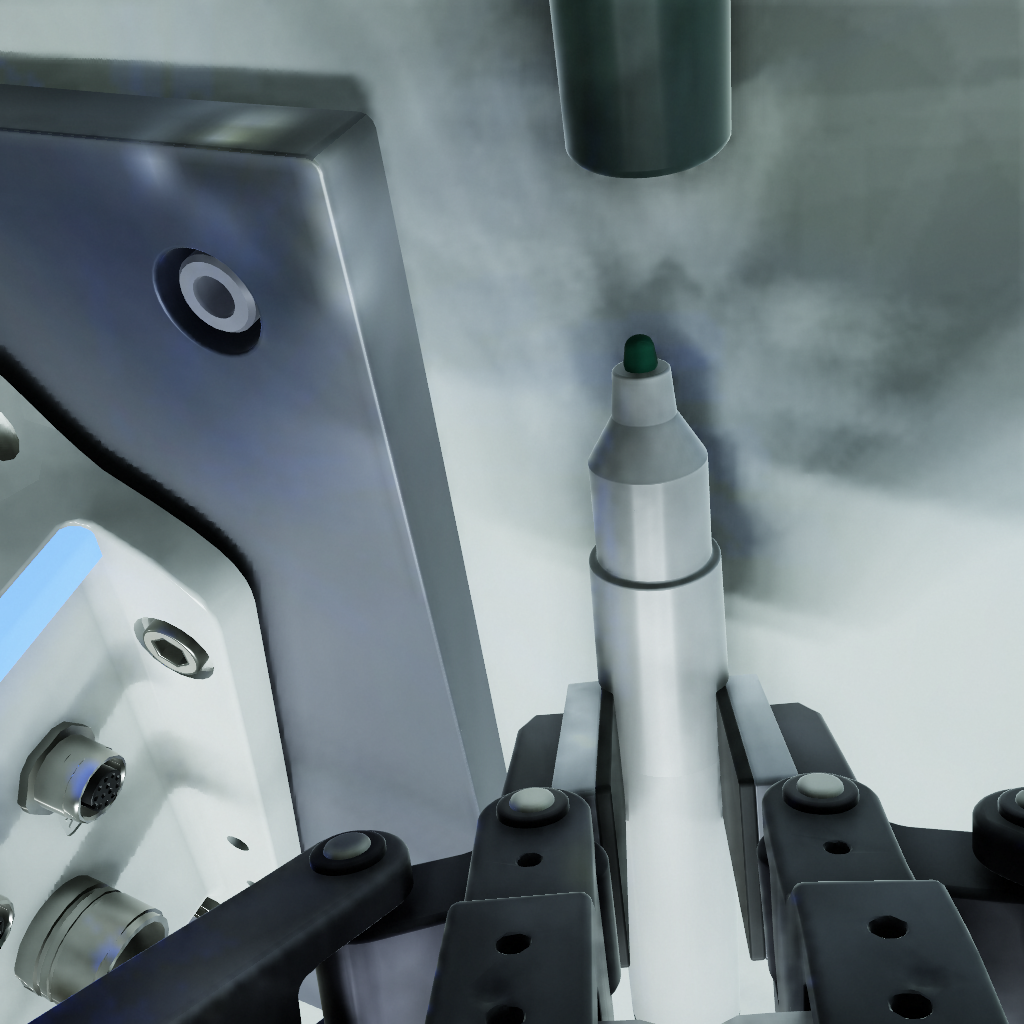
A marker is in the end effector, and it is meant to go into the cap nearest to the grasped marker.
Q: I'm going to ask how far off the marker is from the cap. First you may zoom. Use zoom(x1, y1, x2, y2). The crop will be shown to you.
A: zoom(260, 60, 800, 600)
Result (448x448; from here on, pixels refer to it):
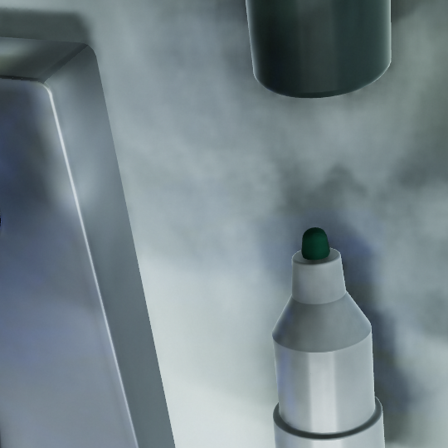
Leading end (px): (314, 228)
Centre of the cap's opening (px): (321, 67)
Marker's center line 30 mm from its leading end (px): (326, 409)
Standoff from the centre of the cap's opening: 24 mm
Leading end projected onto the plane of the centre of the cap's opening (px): (302, 68)
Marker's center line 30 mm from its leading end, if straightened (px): (325, 380)

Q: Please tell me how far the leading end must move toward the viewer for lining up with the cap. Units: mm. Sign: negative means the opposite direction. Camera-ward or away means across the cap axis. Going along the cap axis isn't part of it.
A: 0

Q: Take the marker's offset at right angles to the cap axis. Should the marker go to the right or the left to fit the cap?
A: It should go to the right.

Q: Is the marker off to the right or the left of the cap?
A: It's off to the left.

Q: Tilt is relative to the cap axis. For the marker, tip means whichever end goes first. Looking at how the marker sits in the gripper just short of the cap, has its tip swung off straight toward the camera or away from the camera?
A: Its tip has swung 14° away from the camera.
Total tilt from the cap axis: 14 deg
